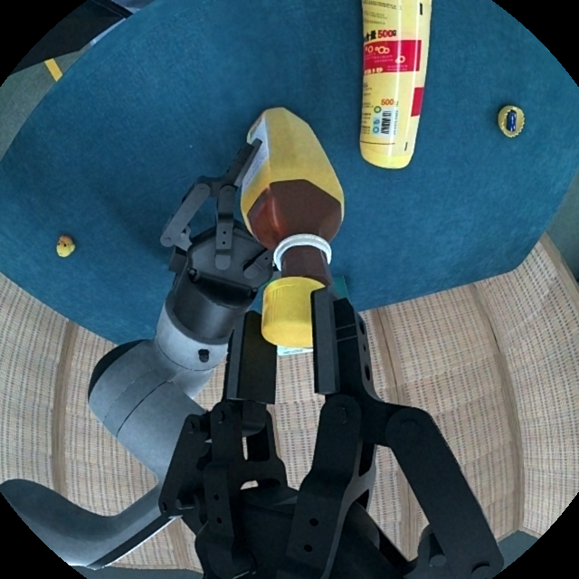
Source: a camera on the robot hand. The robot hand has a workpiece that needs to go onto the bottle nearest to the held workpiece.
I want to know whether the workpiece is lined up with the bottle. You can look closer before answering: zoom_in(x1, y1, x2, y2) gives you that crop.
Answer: zoom_in(220, 240, 350, 370)
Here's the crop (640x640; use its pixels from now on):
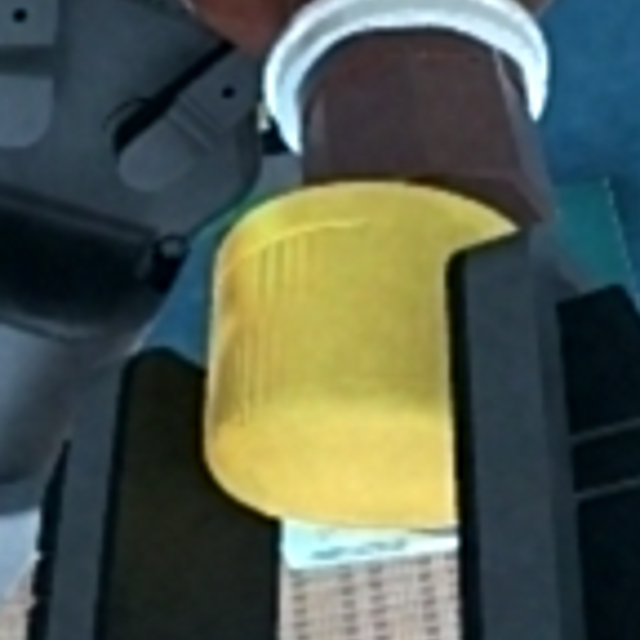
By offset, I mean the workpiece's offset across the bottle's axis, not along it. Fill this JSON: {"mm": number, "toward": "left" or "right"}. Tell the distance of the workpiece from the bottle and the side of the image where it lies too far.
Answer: {"mm": 5.5, "toward": "left"}
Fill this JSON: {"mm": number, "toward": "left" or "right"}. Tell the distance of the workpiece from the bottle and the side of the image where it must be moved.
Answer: {"mm": 5.5, "toward": "right"}
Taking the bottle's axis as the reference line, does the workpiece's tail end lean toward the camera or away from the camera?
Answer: Toward
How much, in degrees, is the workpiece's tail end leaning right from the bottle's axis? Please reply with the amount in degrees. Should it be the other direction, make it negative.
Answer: -6
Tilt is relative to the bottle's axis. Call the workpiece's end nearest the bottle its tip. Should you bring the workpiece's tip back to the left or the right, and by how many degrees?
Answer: The left, 6°
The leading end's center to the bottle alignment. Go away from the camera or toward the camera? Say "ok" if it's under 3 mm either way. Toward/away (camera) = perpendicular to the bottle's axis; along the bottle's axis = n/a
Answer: Away
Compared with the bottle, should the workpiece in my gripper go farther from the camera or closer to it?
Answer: It should go farther from the camera.
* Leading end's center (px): [380, 274]
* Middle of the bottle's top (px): [434, 238]
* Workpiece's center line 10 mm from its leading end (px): [381, 372]
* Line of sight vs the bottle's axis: 58°
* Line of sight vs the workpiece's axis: 58°
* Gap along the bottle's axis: 0.69 cm
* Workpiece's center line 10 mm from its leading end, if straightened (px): [393, 373]
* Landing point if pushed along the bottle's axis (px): [372, 212]
